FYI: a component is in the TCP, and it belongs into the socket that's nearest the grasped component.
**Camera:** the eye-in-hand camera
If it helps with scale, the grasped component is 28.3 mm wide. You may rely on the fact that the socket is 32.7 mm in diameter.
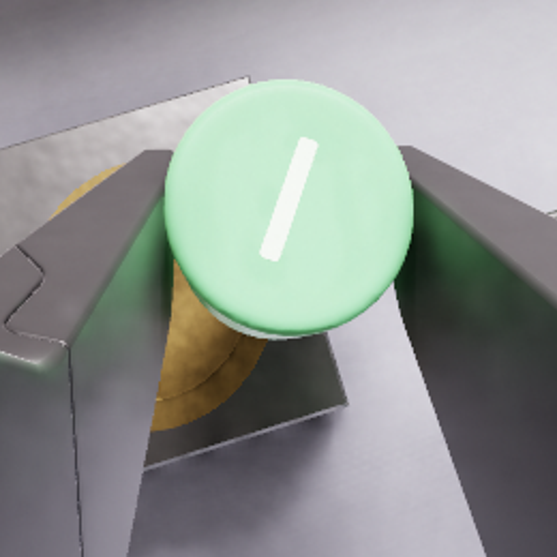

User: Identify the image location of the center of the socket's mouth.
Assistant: (149, 285)
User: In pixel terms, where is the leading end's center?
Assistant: (274, 231)
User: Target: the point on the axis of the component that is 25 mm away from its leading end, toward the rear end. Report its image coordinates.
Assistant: (287, 202)
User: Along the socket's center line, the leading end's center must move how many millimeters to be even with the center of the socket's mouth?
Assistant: Hard to tell when looking along the axis: about 4 to 19 mm. A look from the side would settle it.
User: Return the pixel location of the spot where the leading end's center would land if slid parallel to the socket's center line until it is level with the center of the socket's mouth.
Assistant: (278, 246)
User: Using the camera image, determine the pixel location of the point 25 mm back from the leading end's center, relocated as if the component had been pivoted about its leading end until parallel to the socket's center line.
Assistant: (266, 197)
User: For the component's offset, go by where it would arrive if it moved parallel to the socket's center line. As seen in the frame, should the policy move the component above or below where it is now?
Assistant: Below
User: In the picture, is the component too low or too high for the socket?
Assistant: It's too high in the picture.
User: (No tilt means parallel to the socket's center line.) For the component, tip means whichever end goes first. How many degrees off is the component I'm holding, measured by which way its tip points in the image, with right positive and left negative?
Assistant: -6°
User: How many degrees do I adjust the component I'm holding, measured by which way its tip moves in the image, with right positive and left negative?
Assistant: 6°
